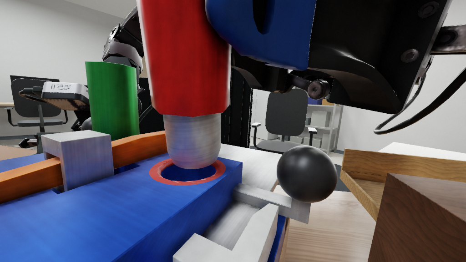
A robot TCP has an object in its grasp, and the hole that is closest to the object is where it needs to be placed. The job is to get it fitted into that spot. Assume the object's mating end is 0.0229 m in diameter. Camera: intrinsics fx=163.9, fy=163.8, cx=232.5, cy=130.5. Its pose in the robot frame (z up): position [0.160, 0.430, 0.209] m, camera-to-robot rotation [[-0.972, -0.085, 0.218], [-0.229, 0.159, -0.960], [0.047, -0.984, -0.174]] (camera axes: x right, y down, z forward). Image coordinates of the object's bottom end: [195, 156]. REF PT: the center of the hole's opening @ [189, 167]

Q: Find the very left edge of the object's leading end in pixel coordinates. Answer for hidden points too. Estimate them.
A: [171, 158]
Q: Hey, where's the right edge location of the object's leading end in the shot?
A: [218, 154]
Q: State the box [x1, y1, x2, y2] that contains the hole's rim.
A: [159, 157, 218, 180]
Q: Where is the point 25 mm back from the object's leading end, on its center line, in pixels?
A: [192, 102]
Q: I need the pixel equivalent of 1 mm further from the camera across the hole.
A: 0.9
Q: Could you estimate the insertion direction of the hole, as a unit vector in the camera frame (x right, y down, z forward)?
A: [-0.05, 0.98, 0.17]
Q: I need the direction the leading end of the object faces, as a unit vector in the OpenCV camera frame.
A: [-0.04, 0.92, 0.38]
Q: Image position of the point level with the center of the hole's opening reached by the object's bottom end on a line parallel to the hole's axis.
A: [195, 166]
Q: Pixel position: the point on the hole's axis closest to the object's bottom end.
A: [189, 156]
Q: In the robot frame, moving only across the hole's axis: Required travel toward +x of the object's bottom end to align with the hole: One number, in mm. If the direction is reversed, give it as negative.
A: 2
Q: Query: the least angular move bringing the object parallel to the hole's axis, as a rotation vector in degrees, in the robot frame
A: [12, 2, 0]
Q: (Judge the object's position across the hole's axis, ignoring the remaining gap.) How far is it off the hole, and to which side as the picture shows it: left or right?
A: 3 mm to the right
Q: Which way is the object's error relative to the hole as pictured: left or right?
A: Right
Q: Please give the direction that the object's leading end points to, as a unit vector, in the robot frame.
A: [0.04, -0.21, -0.98]
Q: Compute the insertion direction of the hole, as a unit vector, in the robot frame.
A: [0.00, 0.00, -1.00]
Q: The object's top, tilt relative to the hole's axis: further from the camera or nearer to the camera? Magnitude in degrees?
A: 11.8 degrees nearer
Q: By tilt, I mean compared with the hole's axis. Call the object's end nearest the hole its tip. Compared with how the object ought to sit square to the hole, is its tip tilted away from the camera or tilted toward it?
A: Away from the camera
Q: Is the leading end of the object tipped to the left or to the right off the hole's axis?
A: right
